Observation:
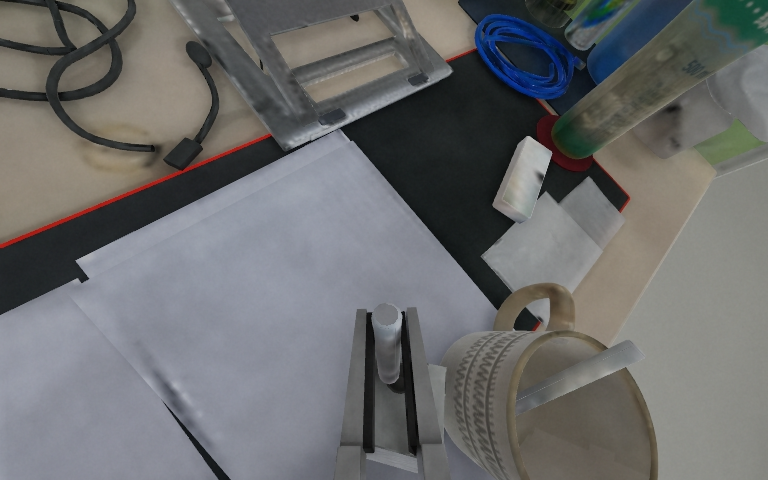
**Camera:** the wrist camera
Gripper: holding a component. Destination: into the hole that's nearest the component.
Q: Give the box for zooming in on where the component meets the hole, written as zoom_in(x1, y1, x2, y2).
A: zoom_in(330, 310, 430, 410)
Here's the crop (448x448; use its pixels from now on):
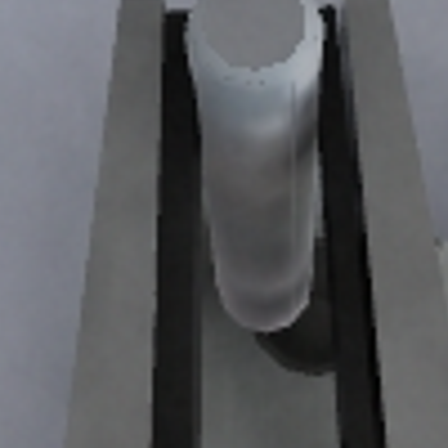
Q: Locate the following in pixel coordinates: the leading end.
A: (264, 284)
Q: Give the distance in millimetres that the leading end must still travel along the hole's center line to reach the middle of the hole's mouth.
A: 1.7 mm
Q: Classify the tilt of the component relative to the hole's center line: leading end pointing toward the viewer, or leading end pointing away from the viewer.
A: Away
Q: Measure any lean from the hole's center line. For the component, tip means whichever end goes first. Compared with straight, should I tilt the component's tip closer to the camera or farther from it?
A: Closer to the camera.
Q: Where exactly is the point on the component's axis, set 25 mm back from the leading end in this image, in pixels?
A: (261, 209)
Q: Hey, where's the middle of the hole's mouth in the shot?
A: (312, 302)
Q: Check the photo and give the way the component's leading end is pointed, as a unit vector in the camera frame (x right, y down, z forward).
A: [0.03, 0.70, 0.71]
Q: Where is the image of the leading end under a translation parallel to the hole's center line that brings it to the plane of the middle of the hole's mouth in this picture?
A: (264, 289)
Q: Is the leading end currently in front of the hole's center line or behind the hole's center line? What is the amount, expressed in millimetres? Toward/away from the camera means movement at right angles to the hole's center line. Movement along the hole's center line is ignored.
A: Behind, 1.3 mm
